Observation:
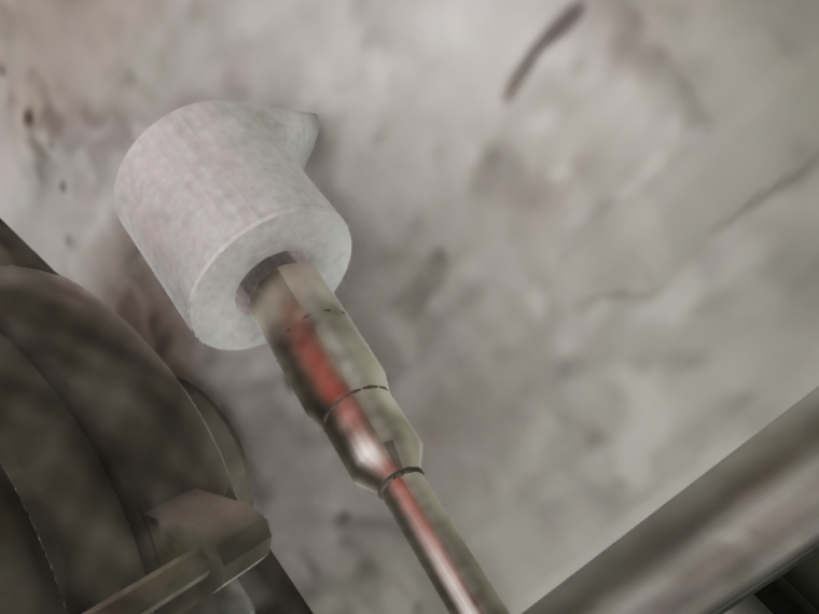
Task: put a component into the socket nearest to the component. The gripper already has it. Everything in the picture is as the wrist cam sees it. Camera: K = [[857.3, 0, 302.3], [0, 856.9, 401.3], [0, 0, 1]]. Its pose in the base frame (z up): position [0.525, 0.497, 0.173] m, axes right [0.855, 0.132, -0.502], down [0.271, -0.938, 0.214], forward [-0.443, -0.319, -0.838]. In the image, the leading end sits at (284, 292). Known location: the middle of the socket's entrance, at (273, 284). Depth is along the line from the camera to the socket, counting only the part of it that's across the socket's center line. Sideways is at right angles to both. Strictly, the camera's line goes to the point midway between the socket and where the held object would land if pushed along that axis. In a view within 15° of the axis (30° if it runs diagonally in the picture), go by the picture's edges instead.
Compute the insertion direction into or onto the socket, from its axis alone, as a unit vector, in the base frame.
[-0.83, 0.47, -0.29]
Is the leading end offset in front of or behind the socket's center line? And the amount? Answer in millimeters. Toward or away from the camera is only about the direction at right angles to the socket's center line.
1.8 mm behind
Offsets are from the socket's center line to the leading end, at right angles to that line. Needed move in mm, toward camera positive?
1.8 mm
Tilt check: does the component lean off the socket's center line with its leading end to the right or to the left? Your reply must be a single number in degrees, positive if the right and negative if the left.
4
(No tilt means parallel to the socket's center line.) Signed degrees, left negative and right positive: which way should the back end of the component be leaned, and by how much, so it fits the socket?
+4°
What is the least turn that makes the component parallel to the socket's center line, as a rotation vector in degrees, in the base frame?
[4, 7, 0]
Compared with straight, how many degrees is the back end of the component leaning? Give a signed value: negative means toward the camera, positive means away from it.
-7°
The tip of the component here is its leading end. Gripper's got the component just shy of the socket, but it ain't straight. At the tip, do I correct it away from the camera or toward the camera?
Toward
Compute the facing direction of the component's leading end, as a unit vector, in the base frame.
[-0.79, 0.44, -0.42]
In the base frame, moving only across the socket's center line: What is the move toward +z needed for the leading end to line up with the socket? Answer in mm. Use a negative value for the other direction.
1.9
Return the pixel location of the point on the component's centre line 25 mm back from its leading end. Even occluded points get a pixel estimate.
(343, 389)
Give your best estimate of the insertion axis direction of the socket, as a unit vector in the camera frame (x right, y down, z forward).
[-0.51, -0.73, 0.46]
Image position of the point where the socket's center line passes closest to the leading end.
(277, 290)
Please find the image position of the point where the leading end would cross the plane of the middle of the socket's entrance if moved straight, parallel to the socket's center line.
(280, 286)
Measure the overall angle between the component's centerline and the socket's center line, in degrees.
8
